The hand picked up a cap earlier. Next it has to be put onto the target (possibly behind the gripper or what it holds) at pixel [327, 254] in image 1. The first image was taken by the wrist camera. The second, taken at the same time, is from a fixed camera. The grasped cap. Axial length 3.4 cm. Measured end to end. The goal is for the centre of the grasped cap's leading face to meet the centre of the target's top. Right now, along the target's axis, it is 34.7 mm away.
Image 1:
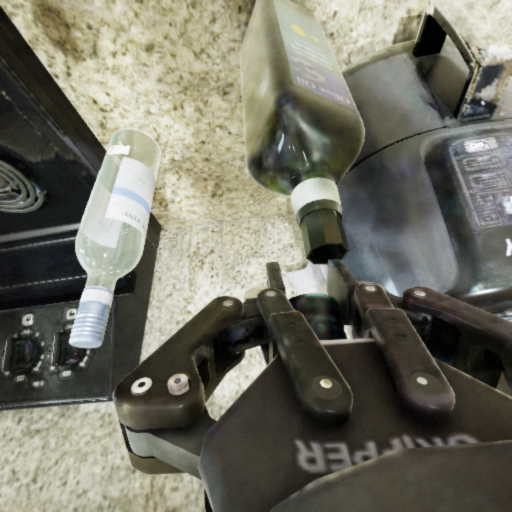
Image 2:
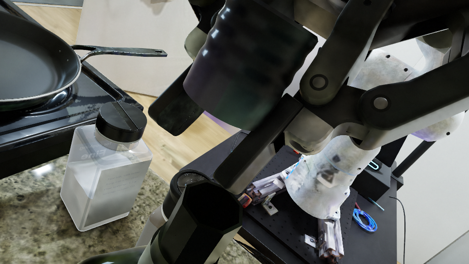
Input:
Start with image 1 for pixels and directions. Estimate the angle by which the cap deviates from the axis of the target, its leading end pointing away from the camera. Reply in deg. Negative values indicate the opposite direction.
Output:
8

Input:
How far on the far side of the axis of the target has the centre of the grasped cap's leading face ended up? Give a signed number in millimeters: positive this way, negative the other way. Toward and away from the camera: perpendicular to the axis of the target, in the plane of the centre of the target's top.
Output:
-6.0

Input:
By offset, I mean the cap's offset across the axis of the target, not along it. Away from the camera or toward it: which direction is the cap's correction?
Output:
Away from the camera.
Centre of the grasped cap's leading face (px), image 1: (309, 308)
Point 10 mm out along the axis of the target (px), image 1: (330, 268)
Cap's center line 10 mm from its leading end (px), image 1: (312, 325)
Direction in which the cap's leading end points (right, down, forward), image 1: [-0.04, -0.76, 0.65]
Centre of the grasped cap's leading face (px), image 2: (223, 103)
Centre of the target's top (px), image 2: (213, 204)
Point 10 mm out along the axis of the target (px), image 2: (224, 186)
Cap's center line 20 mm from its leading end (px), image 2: (253, 52)
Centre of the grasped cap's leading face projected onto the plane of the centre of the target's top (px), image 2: (188, 173)
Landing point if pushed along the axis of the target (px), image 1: (300, 254)
